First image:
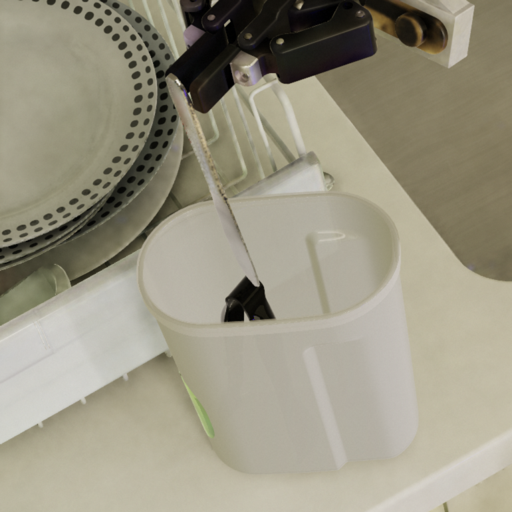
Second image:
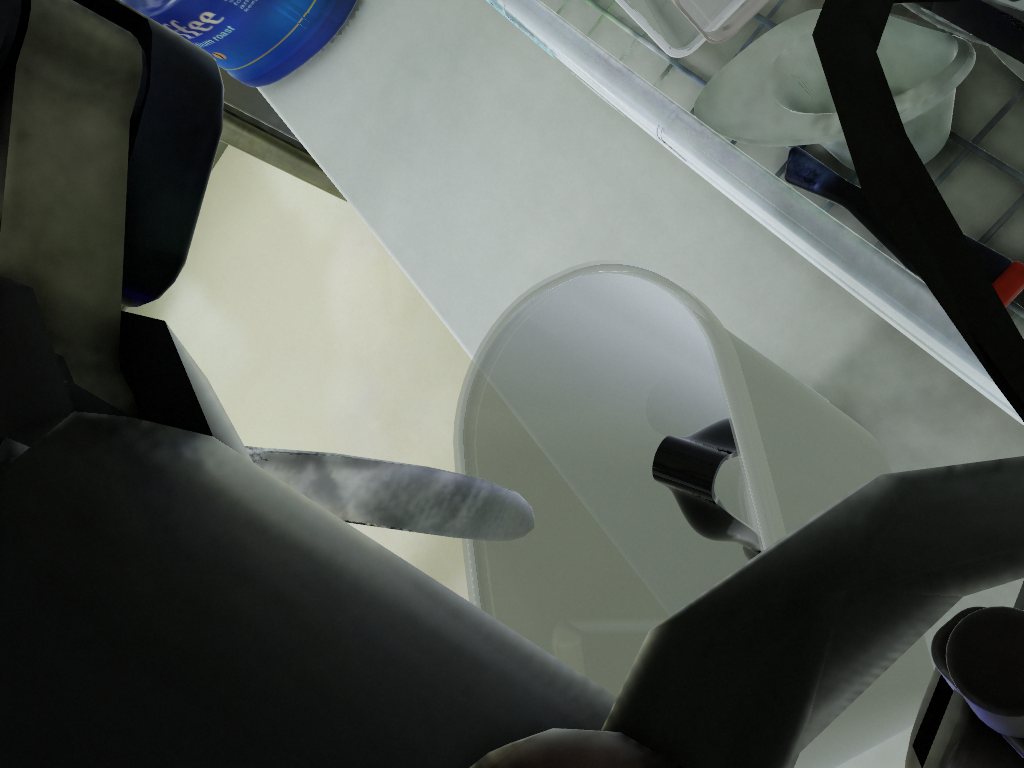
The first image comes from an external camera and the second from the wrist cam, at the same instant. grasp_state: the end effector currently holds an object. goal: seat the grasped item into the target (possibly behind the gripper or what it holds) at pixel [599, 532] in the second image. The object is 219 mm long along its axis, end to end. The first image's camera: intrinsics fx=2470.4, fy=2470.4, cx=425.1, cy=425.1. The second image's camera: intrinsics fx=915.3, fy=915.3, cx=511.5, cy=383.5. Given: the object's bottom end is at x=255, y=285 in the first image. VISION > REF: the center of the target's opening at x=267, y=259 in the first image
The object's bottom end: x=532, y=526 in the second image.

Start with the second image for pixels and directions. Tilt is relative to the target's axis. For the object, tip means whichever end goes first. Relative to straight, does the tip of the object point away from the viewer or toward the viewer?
toward
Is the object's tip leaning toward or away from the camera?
It's leaning toward the camera.
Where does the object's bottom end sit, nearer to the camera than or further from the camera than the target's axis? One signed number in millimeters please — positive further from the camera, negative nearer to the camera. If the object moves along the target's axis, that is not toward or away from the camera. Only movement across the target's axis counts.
22
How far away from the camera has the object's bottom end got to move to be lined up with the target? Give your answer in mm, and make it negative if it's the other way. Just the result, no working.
-22
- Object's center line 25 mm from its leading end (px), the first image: x=247, y=264
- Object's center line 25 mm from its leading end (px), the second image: x=475, y=517
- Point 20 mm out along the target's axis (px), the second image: x=560, y=526
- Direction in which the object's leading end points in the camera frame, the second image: [0.66, 0.21, 0.72]
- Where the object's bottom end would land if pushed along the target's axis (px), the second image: x=537, y=526
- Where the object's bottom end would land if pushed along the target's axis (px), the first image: x=256, y=287
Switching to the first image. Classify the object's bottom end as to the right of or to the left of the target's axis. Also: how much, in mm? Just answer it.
Left, 12 mm
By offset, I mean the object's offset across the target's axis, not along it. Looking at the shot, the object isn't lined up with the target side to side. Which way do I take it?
Right
